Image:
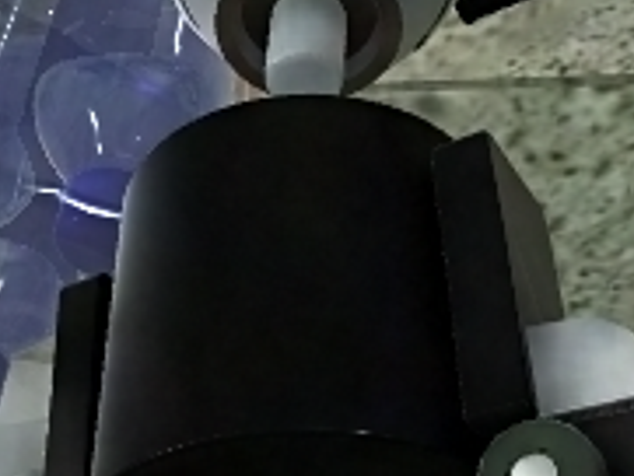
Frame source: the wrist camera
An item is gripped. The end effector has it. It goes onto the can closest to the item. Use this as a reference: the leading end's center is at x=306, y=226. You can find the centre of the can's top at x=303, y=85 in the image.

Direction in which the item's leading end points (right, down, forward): [0.02, -0.80, 0.60]
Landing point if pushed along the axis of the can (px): x=314, y=109
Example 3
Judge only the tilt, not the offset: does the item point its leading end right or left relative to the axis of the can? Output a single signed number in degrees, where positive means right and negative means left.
-3
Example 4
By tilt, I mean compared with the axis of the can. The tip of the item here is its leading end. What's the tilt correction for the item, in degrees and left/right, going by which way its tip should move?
3° right
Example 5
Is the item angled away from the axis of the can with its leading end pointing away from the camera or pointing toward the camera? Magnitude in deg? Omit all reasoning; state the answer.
Toward, 4 degrees
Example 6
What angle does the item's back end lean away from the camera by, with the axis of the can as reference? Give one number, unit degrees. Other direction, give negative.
4
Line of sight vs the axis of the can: 39 degrees
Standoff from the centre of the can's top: 25 mm
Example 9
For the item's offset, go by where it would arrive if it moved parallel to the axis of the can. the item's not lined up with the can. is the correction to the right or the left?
to the left
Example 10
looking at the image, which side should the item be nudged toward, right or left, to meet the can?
left
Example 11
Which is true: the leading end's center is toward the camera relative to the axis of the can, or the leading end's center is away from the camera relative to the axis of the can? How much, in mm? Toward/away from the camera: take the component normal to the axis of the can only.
Away, 5 mm
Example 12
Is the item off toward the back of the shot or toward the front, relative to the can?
Toward the back
